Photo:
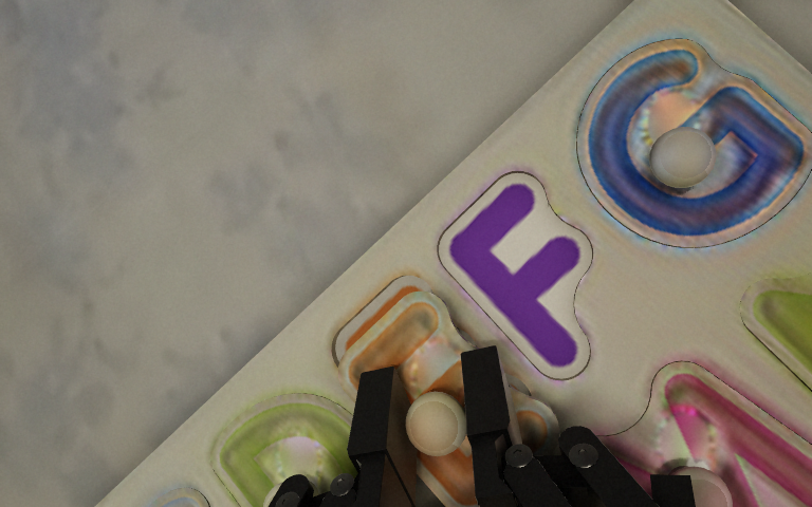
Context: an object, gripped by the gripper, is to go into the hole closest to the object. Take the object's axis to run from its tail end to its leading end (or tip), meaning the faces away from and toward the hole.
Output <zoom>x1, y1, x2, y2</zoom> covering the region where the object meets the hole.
<zoom>220, 57, 670, 507</zoom>
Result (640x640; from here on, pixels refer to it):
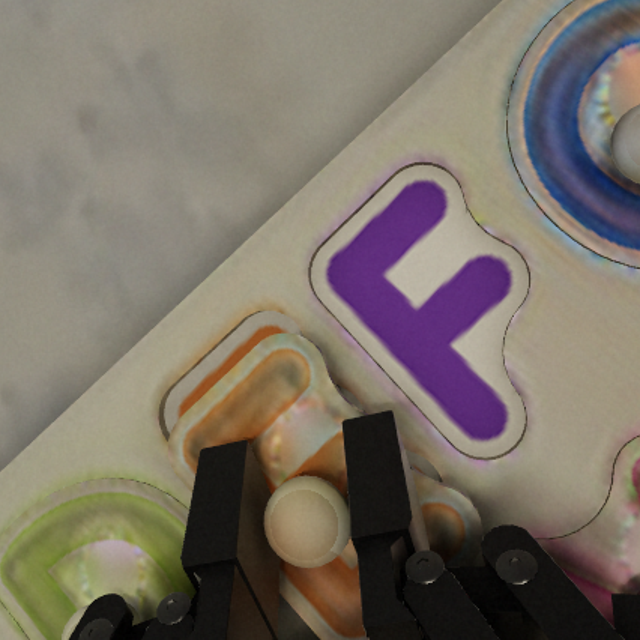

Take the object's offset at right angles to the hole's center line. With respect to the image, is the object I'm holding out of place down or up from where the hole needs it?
down

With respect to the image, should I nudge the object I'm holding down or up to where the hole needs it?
up

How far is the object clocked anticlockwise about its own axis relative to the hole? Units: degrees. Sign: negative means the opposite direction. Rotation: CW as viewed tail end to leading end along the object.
1

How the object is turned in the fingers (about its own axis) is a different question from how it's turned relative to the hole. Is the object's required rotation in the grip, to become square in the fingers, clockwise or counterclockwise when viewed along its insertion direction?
Clockwise

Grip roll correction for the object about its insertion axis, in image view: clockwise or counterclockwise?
clockwise

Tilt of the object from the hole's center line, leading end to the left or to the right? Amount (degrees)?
0°

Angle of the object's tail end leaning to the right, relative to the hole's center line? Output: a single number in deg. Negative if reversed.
0

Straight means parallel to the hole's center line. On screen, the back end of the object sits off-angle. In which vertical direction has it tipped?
Up

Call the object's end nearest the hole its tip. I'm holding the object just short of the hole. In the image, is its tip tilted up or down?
Down

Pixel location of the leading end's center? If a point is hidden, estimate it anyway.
[320, 485]

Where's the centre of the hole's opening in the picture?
[295, 453]

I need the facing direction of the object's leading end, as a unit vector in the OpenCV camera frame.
[0.22, 0.11, 0.97]

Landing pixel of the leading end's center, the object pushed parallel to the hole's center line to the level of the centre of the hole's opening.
[328, 475]

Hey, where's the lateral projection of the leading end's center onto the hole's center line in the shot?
[285, 461]
